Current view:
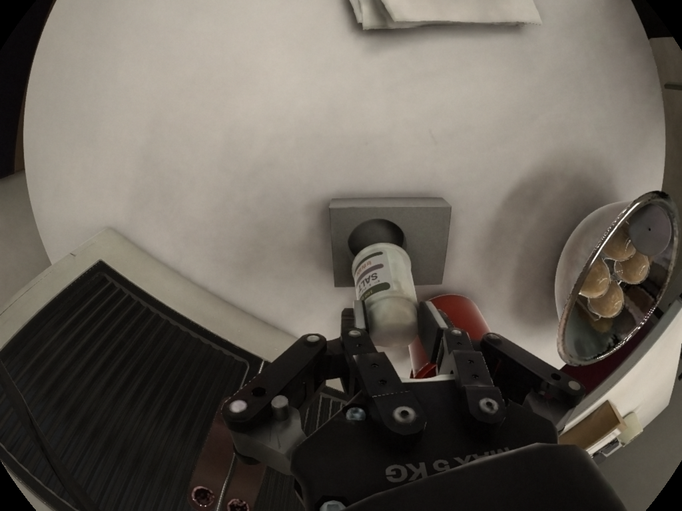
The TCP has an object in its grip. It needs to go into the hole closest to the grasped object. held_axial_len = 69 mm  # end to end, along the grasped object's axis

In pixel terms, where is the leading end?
[381, 267]
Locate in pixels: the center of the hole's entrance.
[377, 247]
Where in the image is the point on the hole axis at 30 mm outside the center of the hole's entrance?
[380, 266]
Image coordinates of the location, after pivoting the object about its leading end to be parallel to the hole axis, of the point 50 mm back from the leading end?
[387, 307]
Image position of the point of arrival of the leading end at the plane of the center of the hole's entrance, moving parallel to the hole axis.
[380, 263]
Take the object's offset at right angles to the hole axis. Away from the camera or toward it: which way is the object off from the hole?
away
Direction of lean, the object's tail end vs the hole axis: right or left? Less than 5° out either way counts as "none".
none
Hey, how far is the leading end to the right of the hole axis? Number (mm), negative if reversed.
1
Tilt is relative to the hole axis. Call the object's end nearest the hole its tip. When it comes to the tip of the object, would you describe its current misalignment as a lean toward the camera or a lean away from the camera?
Toward
